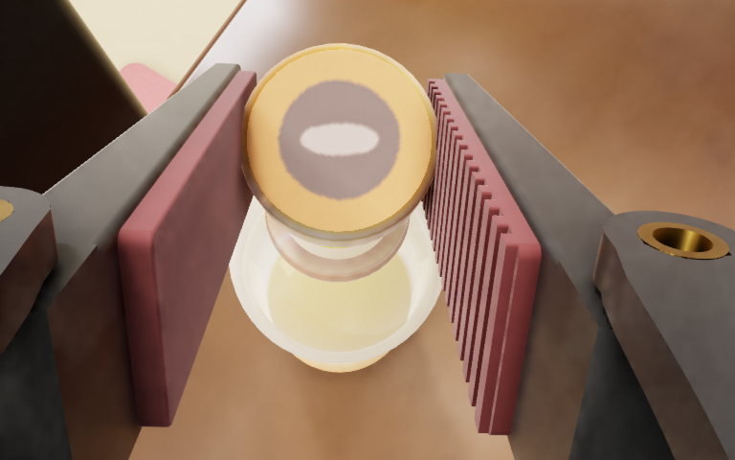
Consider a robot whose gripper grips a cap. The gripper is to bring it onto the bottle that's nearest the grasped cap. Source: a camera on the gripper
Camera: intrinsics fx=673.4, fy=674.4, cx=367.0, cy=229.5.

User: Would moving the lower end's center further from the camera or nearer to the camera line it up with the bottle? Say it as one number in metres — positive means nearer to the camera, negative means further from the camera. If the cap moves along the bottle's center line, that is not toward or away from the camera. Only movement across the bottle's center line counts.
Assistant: -0.0019
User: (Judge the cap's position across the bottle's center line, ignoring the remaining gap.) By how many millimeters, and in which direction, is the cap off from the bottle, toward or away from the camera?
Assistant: 1.9 mm toward the camera
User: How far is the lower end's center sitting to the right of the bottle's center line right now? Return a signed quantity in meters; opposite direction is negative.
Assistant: 0.0005
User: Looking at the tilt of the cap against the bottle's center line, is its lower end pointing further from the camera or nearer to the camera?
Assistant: Further
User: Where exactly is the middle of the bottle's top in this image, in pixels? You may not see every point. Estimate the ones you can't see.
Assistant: [337, 203]
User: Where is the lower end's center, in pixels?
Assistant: [339, 156]
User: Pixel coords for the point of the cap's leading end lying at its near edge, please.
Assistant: [340, 247]
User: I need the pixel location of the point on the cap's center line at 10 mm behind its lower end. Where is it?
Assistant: [339, 144]
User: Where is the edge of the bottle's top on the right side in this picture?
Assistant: [409, 203]
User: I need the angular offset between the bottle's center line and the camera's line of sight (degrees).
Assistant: 15.7 degrees
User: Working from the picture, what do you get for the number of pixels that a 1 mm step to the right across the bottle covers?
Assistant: 4.3
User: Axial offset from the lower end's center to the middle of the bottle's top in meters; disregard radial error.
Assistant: 0.0377 m
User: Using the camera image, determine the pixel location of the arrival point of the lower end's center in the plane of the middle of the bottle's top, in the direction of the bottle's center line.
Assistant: [340, 211]
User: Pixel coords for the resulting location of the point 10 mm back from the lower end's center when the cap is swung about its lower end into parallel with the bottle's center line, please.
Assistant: [339, 135]
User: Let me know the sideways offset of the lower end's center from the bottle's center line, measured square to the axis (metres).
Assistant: 0.0019 m
